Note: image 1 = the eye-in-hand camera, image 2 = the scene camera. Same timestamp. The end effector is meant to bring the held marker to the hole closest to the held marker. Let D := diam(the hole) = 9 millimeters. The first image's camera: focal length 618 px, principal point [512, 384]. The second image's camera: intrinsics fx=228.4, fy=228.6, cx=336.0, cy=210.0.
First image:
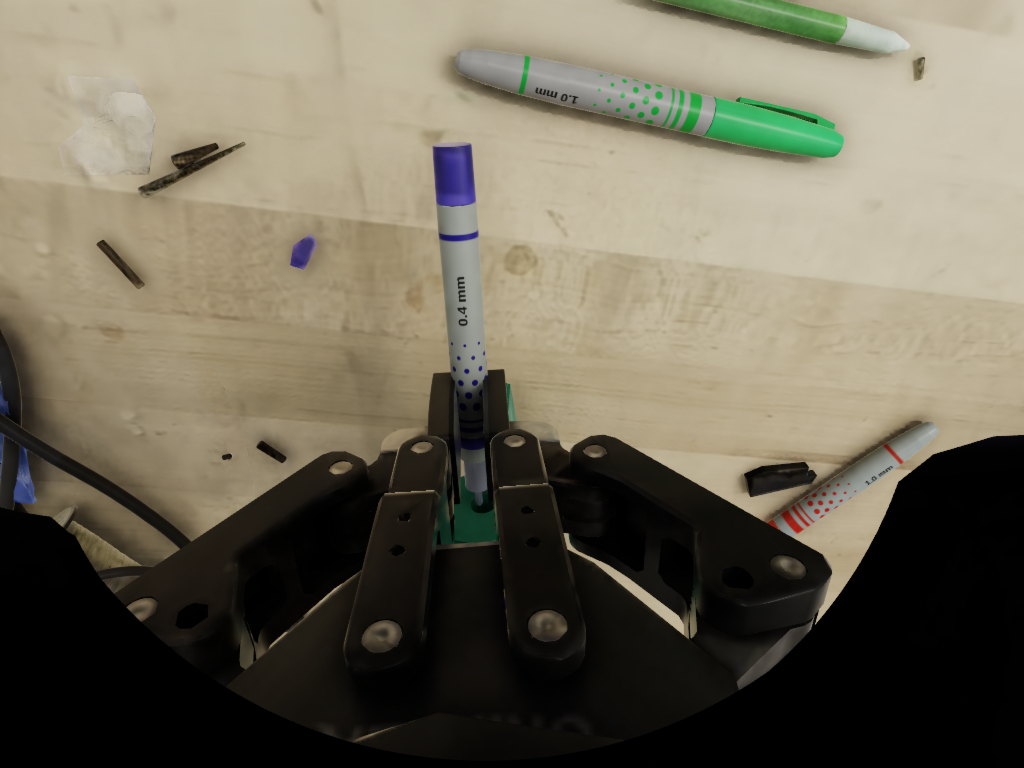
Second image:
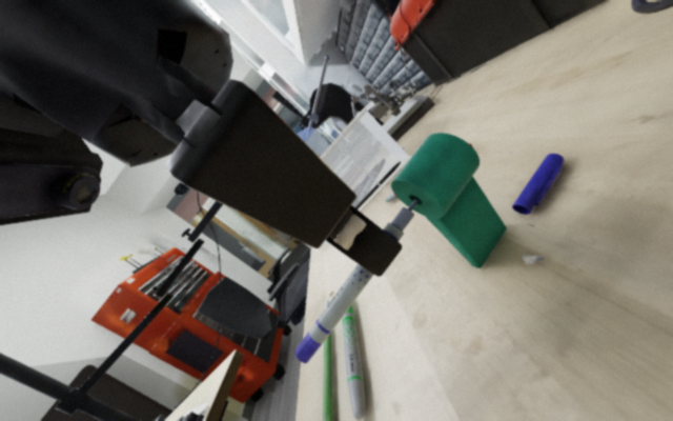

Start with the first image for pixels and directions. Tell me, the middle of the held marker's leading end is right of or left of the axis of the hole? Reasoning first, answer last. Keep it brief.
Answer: Leading end at [479, 504], hole at [483, 503]
Gap along the axis ≈ 0.0 mm
Pushed straight in, it lands at [479, 504]
Its miss has a component of 4.7 px left
Scale that way ≈ 3.01 px/mm
Offset = 4.7 / 3.01 = 1.6 mm
So: Left

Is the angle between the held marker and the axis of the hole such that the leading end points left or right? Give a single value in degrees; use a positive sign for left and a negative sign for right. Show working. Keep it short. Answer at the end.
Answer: Leading end at [479, 504]
50 mm back along its center line: [469, 370]
If it were straight, that would be at [450, 378]
The difference has a component of 20.7 px right
At about 3.42 px/mm, that's 20.7 / 3.42 = 6.1 mm
Its back end leans asin(6.1 / 50) = 7° that way, so its leading end points left
So: +7

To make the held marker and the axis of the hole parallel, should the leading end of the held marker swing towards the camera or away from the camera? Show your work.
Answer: Leading end at [479, 504]
50 mm back along its center line: [469, 370]
If it were straight, that would be at [450, 378]
The difference has a component of 4.6 px away from the camera
At about 1.71 px/mm, that's 4.6 / 1.71 = 2.7 mm
Its back end leans asin(2.7 / 50) = 3° that way, so its leading end points towards the camera
So: Away

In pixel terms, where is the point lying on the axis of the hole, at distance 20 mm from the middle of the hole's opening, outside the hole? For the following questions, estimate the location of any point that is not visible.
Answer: [473, 457]

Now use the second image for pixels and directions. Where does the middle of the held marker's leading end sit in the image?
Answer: [417, 199]

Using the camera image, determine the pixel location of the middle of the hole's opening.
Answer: [415, 200]

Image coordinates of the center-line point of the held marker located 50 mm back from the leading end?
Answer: [366, 268]

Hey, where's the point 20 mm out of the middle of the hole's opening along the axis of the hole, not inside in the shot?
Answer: [396, 226]

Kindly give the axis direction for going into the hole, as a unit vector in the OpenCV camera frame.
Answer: [0.62, -0.77, 0.14]

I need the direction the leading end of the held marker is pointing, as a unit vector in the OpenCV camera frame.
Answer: [0.60, -0.80, 0.01]

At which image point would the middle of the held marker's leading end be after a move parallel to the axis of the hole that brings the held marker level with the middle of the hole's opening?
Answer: [417, 199]
